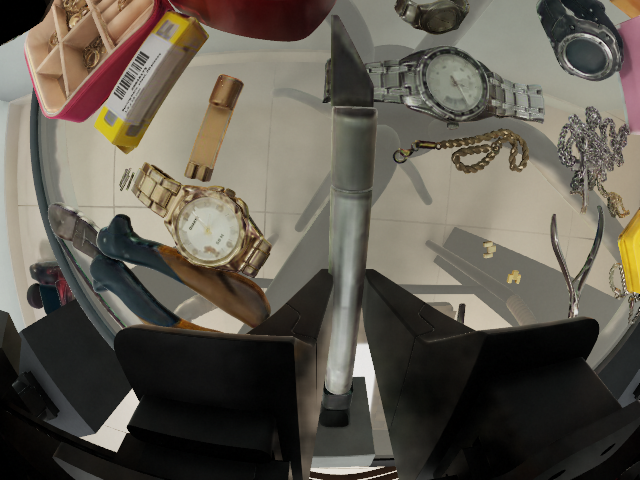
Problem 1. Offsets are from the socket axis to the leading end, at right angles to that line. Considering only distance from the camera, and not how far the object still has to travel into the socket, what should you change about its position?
Move it farther from the camera
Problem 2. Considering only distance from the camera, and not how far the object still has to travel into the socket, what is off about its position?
It is too close to the camera
